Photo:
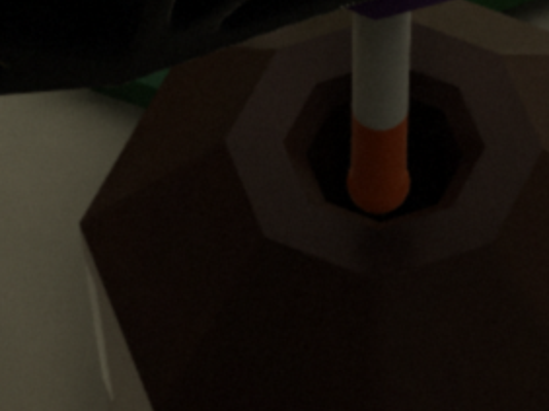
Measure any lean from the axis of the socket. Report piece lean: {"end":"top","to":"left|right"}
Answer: {"end":"top","to":"right"}
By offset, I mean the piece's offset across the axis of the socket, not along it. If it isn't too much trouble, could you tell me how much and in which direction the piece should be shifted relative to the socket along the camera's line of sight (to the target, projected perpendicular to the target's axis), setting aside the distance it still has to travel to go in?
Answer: 6.4 mm away from the camera
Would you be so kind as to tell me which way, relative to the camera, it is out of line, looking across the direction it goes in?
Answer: Toward the camera
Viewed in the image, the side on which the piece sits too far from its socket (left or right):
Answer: Left
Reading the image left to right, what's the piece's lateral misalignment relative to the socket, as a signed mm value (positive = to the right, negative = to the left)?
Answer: -0.7 mm
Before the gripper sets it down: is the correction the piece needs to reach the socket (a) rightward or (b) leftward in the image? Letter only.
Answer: a
